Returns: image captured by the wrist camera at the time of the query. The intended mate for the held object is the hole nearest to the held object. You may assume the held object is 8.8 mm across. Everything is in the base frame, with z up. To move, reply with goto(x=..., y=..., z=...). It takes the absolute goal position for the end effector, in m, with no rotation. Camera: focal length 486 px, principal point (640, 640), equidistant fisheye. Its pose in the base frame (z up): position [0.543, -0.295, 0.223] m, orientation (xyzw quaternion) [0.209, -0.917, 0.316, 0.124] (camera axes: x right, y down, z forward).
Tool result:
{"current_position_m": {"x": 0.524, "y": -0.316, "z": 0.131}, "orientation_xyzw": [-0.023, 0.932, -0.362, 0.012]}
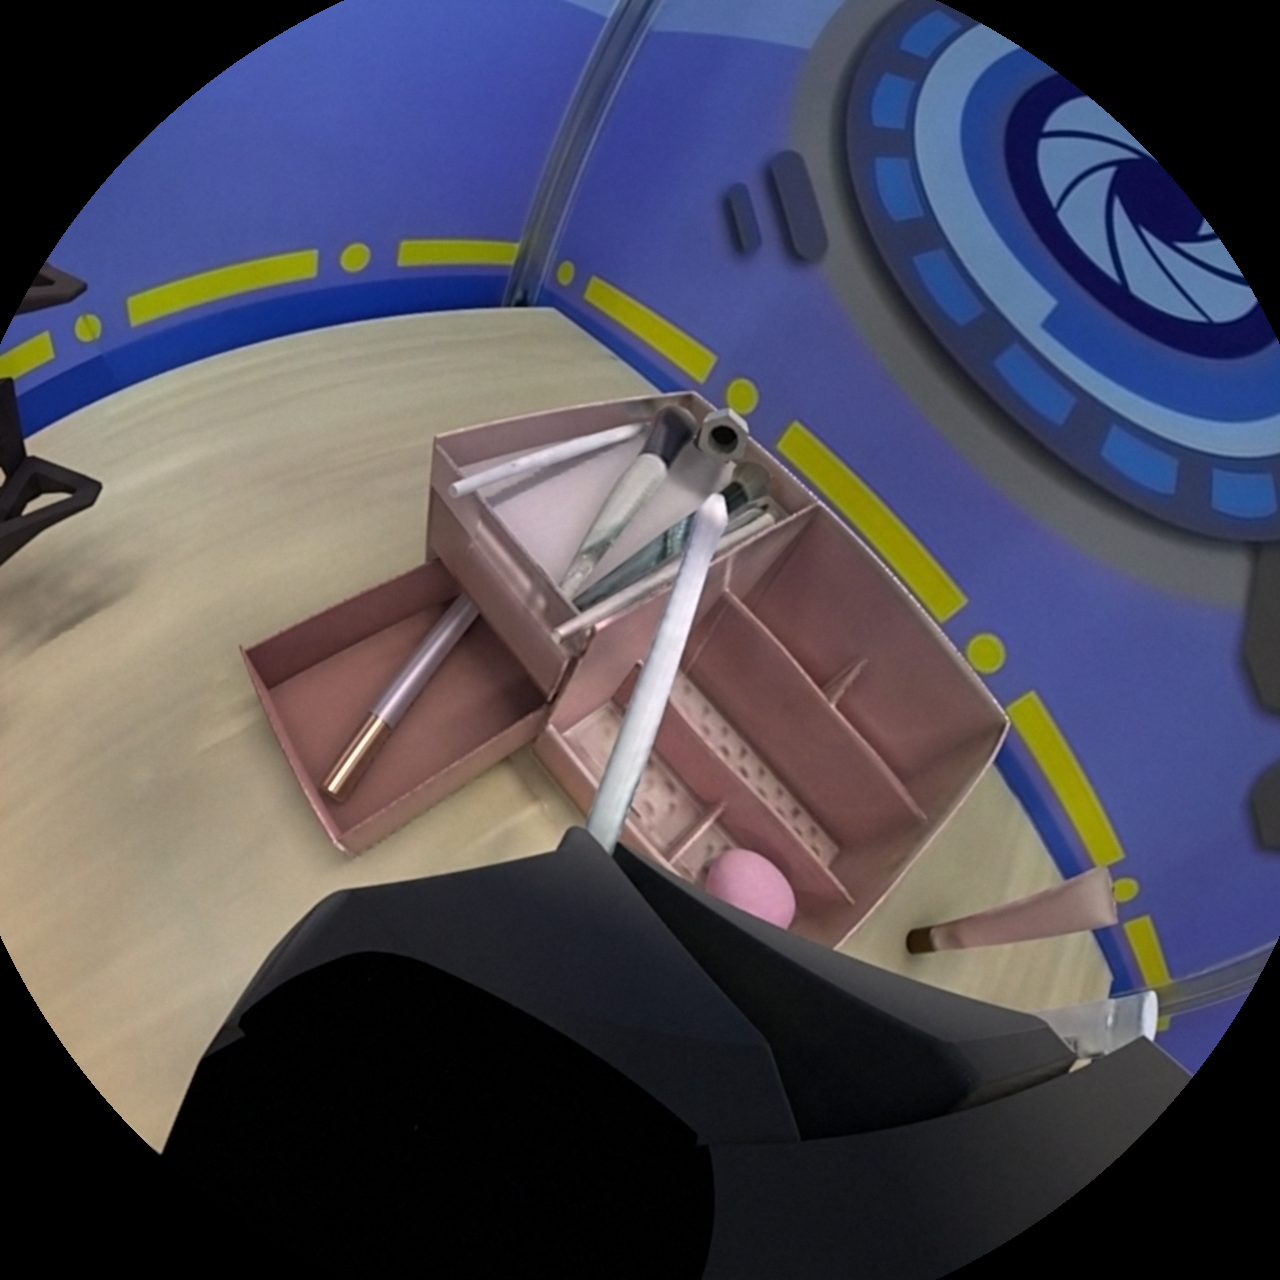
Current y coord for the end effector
-0.316
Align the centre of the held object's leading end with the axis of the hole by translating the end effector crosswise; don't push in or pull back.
goto(x=0.526, y=-0.317, z=0.133)
